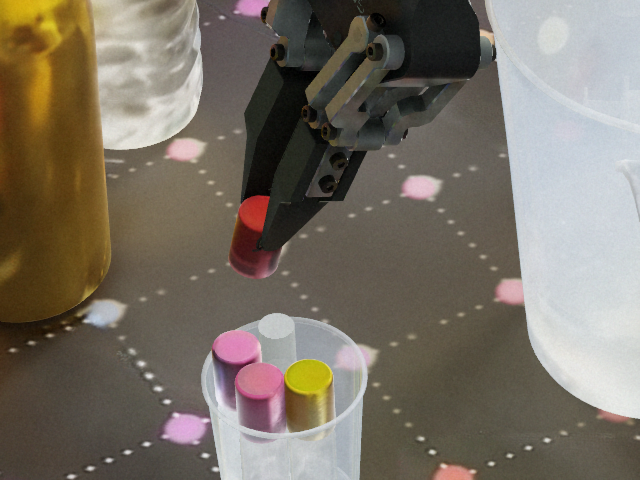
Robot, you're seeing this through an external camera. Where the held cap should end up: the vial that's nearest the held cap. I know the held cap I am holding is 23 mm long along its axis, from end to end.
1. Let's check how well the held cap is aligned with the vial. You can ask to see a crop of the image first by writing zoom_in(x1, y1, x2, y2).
zoom_in(140, 200, 360, 420)
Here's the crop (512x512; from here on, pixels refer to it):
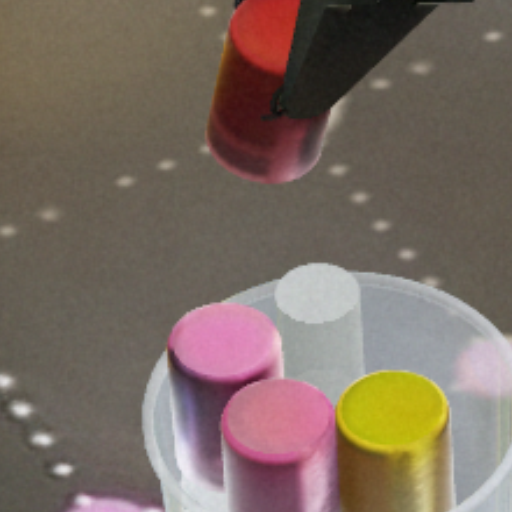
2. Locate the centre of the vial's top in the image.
[317, 293]
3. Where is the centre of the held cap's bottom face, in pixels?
[263, 140]
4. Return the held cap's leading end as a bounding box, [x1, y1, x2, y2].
[206, 96, 320, 183]
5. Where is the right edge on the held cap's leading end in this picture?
[321, 143]
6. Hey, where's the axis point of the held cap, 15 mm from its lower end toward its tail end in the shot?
[279, 69]
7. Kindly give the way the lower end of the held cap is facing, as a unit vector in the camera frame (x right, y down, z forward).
[-0.17, 0.67, 0.72]
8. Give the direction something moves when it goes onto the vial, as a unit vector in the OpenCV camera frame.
[0.03, 0.73, 0.68]
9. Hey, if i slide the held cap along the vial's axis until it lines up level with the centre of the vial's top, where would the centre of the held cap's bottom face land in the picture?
[275, 305]
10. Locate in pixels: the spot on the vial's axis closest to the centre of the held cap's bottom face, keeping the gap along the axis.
[306, 127]
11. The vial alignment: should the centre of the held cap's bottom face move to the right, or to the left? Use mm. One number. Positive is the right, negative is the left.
6.3
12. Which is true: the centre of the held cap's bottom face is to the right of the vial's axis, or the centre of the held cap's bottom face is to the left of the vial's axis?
left
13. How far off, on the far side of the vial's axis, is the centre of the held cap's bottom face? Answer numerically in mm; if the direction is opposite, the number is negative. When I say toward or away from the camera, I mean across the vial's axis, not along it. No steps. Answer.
-1.9
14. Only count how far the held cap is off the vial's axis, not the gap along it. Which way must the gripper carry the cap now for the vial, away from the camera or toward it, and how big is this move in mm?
Away from the camera, 1.9 mm.
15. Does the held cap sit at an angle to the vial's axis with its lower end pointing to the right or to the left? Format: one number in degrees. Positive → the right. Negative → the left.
-11
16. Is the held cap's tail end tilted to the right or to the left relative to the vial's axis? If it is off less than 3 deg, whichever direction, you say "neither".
right
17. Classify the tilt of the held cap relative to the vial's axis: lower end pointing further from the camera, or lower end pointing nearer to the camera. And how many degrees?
further, 5 deg
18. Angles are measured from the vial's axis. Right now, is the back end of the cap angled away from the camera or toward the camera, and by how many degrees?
Toward the camera, 5 degrees
